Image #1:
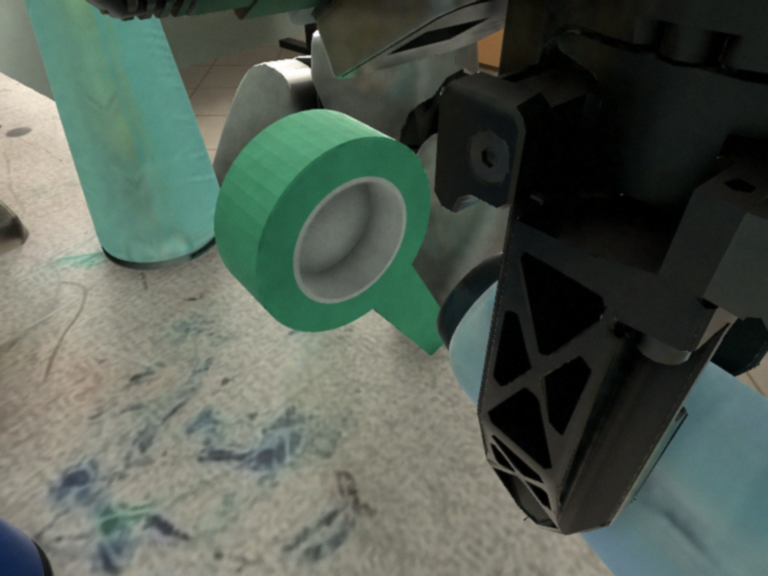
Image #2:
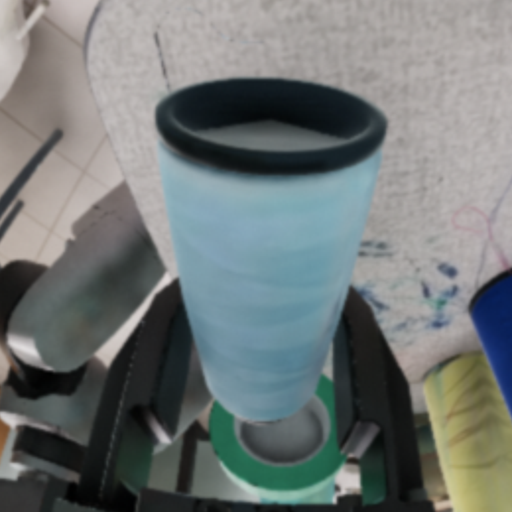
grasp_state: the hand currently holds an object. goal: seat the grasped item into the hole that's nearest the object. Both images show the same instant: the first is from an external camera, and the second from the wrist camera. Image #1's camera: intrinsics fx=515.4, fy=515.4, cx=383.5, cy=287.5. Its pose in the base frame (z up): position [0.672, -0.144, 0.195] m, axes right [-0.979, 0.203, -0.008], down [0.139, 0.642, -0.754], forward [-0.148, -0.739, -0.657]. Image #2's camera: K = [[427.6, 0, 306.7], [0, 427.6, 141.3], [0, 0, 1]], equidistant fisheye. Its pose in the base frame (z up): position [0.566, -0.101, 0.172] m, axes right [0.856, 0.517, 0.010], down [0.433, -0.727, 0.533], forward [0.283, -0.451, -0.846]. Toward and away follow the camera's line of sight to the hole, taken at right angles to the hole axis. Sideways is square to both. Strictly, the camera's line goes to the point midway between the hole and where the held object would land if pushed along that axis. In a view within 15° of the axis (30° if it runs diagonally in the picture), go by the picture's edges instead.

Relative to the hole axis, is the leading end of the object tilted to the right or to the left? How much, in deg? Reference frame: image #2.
2 degrees left
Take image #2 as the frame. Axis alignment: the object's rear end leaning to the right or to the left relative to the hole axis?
Right
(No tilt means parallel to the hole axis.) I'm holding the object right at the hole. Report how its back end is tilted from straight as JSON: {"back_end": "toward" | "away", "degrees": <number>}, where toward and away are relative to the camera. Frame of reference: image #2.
{"back_end": "away", "degrees": 9}
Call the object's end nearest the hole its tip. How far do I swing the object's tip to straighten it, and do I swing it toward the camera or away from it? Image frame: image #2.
9°, away from the camera
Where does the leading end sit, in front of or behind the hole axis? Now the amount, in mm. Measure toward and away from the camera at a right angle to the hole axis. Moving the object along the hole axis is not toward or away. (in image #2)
3.3 mm in front
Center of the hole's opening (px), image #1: [353, 243]
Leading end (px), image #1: [474, 293]
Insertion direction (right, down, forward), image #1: [-0.64, -0.50, 0.58]
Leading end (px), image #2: [261, 393]
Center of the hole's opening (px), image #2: [282, 423]
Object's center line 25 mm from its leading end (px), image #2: [262, 353]
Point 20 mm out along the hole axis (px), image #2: [282, 407]
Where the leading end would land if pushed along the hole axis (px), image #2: [264, 429]
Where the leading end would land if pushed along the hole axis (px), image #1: [373, 224]
